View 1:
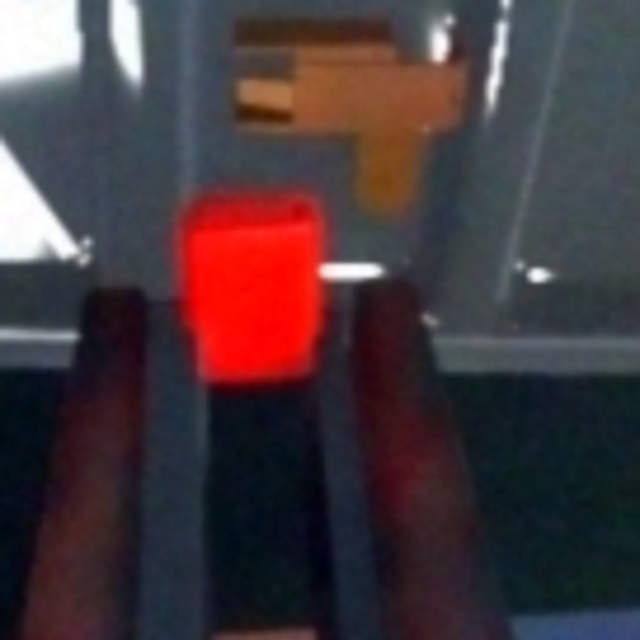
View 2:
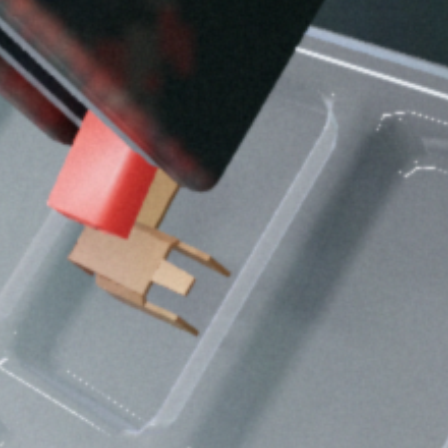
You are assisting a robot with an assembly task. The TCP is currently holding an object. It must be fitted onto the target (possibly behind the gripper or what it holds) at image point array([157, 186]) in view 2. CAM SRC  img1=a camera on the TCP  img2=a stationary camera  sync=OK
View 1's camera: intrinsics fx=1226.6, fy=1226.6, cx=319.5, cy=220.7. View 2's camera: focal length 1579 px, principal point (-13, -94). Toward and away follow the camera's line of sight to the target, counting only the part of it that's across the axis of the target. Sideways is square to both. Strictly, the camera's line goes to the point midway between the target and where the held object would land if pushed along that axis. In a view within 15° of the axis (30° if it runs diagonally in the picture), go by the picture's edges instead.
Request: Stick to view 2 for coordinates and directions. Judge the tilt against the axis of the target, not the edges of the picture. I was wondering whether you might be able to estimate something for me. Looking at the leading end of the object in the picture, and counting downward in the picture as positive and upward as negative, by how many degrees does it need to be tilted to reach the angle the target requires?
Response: +7°
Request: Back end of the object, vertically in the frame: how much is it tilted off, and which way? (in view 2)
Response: 7°, down
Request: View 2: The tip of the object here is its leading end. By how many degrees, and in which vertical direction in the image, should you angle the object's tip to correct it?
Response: 7° down
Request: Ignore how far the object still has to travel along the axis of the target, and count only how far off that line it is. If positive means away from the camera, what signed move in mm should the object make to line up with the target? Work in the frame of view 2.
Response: +10.4 mm
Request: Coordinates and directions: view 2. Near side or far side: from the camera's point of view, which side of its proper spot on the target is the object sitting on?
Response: Near side
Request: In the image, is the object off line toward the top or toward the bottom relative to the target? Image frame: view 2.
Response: Toward the bottom
